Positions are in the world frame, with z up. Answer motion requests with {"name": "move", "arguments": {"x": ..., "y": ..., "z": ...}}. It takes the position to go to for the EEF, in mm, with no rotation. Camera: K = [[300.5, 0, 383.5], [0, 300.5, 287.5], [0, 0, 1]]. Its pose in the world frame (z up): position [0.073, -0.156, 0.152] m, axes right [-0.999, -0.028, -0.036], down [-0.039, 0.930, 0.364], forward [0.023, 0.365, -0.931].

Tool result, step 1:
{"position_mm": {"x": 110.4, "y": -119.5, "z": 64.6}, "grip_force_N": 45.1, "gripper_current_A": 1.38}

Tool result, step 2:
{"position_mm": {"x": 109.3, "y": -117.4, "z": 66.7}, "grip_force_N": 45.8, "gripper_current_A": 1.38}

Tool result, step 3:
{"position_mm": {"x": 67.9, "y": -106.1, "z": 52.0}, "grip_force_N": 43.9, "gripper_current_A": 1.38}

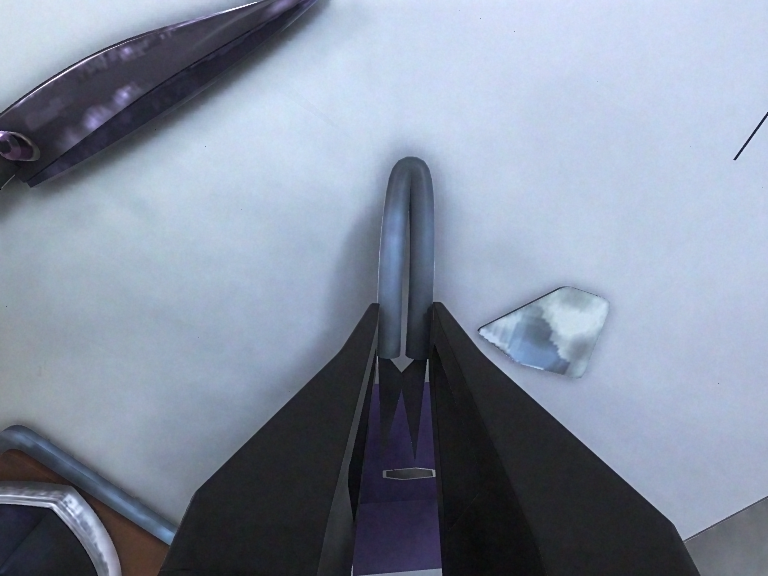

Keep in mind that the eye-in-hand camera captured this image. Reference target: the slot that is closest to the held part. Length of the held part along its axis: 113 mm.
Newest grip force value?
43.9 N
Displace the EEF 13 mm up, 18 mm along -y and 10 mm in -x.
{"name": "move", "arguments": {"x": 57.9, "y": -124.1, "z": 65.0}}
